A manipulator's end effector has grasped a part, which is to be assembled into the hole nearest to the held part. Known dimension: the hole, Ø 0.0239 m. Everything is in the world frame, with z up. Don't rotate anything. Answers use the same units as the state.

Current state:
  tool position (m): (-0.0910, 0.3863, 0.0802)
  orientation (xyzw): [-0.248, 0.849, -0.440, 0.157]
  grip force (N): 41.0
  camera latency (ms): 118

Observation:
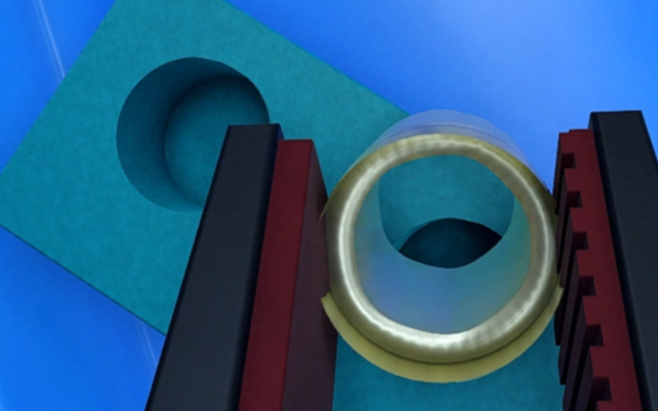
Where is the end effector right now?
(-0.0910, 0.3863, 0.0802)
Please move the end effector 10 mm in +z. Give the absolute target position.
(-0.0910, 0.3863, 0.0902)
